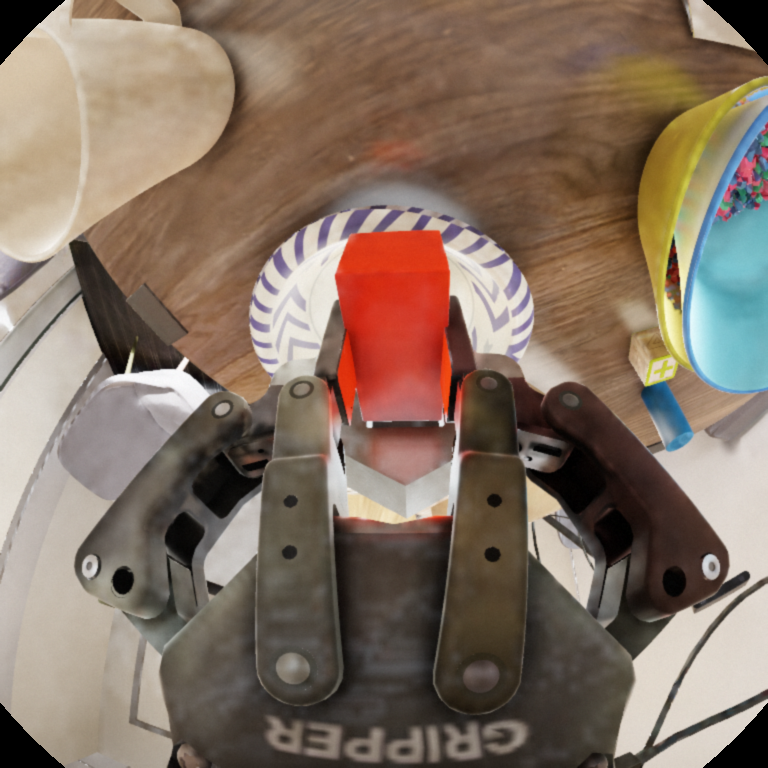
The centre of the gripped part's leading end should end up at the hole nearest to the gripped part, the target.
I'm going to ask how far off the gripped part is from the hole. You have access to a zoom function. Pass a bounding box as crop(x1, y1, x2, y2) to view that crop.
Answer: crop(200, 220, 520, 540)
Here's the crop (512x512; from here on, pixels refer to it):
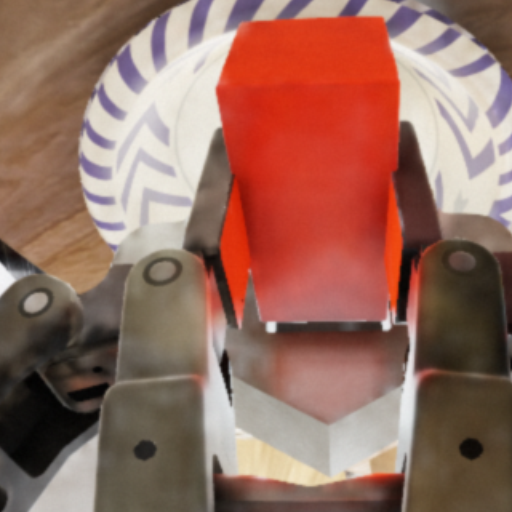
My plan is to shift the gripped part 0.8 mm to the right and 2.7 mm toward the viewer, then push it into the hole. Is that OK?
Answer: Not yet. That move goes the wrong way. Move the gripped part 0.8 mm to the right and 2.7 mm away from the viewer. Then push it straight in.
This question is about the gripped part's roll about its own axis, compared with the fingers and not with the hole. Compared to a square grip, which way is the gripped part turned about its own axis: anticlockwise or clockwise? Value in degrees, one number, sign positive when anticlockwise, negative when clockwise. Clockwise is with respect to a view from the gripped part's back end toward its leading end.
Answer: -1.6
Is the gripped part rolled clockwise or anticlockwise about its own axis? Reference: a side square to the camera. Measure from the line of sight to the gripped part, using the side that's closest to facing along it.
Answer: clockwise
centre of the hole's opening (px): (327,283)
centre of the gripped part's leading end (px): (323,276)
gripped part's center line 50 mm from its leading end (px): (311,94)
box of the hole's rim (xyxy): [264, 241, 391, 332]
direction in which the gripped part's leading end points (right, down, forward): [0.08, 0.70, 0.71]
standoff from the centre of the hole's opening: 6.0 mm
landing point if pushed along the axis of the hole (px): (324,291)
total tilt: 1.4°
